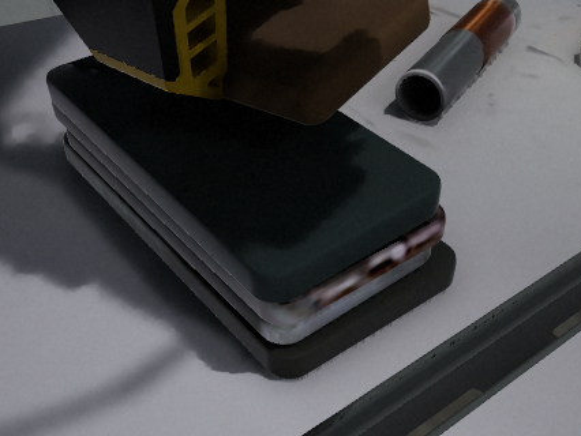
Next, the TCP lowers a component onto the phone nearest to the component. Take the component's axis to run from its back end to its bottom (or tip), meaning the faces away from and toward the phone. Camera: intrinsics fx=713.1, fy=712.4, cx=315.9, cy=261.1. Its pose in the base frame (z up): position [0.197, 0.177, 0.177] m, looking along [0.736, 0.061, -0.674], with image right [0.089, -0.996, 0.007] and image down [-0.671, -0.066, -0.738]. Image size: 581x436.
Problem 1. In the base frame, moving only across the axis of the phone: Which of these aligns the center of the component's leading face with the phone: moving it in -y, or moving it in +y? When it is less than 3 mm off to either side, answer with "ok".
+y
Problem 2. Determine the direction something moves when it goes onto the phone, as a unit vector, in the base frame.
[0.00, 0.00, -1.00]
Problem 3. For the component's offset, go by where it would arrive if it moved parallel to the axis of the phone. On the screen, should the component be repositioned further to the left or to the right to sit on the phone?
It should be repositioned further to the left.
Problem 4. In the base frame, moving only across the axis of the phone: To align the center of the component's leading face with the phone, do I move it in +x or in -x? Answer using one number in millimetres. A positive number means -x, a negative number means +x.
+18
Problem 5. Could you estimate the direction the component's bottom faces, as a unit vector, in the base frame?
[0.10, -0.23, -0.97]
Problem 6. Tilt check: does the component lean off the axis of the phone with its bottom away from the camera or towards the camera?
away
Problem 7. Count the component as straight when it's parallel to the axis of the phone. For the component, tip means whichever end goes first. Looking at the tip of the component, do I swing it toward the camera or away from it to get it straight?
Toward
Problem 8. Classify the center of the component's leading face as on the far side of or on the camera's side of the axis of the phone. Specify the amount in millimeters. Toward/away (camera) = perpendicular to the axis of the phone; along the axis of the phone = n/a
far side, 15 mm
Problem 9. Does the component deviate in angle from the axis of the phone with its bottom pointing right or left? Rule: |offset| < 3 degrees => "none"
right
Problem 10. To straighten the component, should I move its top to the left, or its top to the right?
Top to the right
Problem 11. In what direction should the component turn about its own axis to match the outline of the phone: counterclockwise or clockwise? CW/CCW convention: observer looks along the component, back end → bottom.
clockwise
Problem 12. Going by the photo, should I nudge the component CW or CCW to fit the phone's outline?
Nudge it 11° CW.
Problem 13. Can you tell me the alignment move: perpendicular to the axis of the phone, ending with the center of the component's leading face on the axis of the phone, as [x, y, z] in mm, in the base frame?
[-18.4, 16.0, 0.0]
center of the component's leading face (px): (274,48)
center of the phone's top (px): (224,119)
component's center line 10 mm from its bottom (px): (266,22)
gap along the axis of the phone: 19 mm
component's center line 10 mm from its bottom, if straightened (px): (273,20)
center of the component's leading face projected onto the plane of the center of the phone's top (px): (276,95)
